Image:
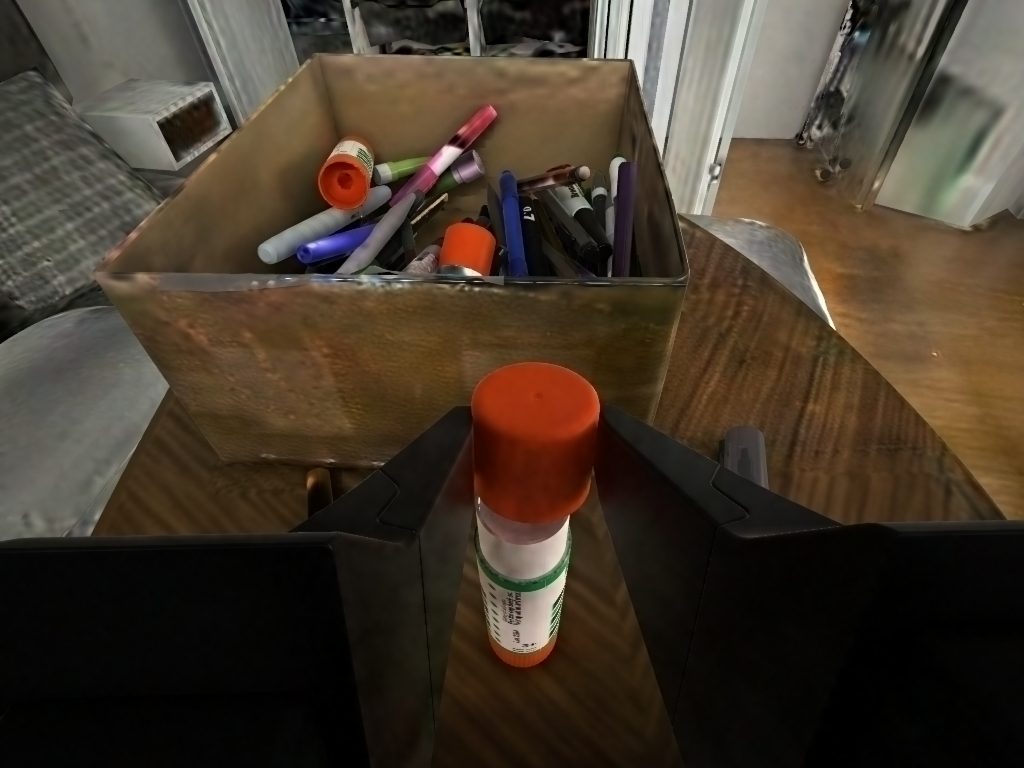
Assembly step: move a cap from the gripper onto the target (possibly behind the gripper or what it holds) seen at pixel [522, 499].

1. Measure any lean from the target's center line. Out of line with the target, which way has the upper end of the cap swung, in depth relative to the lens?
Away from the lens
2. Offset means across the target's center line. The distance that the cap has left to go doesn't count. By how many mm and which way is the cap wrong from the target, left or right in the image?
1.9 mm right
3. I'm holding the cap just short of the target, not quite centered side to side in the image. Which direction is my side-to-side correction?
Leftward.
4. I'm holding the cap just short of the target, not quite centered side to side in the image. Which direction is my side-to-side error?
Rightward.
